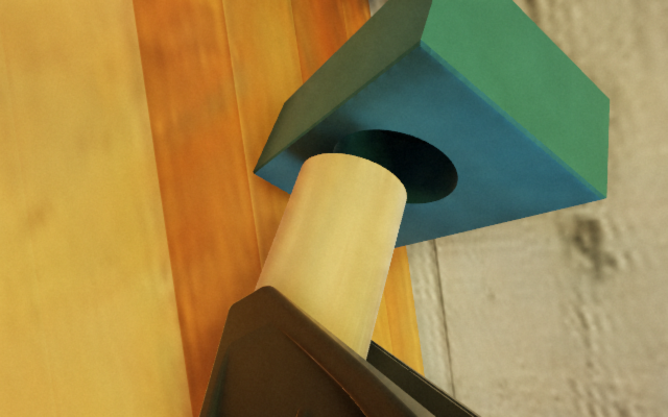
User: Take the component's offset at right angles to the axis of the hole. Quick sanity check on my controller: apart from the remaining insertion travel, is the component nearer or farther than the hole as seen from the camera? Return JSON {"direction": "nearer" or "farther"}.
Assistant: {"direction": "farther"}
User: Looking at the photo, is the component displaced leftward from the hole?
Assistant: Yes
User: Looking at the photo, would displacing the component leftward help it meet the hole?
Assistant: No
